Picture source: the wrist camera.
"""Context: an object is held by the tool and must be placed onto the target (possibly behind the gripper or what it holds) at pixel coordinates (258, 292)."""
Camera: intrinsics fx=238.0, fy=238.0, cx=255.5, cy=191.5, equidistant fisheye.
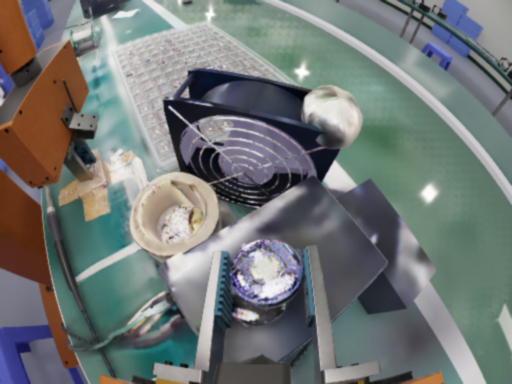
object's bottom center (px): [267, 275]
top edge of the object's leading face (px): [267, 244]
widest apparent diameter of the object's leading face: 71 px
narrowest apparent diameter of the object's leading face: 64 px
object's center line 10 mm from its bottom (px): [265, 269]
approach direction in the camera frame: [-0.09, 0.50, 0.86]
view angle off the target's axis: 8°
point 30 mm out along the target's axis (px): [263, 286]
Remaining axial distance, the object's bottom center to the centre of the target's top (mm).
Hard to tell when looking along the axis: roughly 0 to 13 mm. A look from the side would help.
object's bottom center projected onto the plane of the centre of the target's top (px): [265, 277]
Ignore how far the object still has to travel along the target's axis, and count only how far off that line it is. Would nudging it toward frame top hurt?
Yes
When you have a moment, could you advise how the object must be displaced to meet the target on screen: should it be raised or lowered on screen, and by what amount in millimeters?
Lowered, 10.2 mm
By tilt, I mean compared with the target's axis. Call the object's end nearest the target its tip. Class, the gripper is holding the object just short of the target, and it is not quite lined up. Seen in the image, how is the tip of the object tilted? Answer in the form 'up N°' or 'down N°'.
down 11°
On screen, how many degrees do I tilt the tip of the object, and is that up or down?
11°, up
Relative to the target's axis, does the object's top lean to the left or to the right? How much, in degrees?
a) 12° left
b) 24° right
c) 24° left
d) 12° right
a
